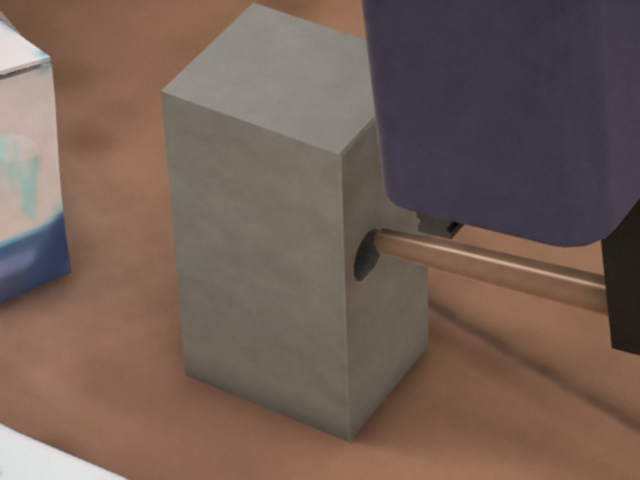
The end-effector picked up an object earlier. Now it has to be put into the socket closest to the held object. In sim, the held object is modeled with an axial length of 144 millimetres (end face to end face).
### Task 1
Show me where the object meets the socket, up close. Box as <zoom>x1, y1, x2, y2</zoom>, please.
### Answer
<zoom>310, 140, 510, 340</zoom>
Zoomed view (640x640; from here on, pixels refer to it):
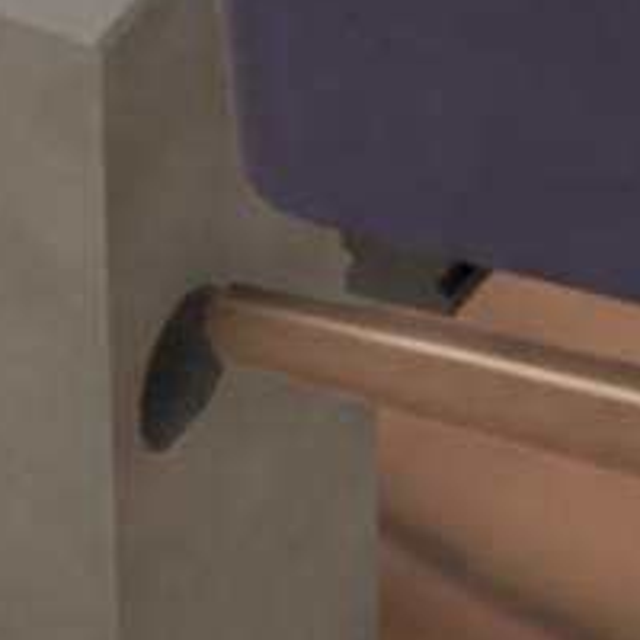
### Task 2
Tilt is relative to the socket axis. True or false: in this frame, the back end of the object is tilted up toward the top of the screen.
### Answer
True
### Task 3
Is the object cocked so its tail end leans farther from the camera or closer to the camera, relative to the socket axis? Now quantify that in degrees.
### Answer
4° closer
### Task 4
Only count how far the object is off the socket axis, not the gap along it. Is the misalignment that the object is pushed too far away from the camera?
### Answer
No
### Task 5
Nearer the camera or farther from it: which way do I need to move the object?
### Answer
Farther from it.
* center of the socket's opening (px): (186, 366)
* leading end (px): (212, 317)
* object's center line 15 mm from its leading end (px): (396, 362)
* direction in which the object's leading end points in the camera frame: [-0.86, -0.21, 0.47]
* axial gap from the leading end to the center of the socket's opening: 2.2 mm
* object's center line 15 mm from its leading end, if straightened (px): (395, 384)
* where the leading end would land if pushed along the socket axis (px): (187, 307)
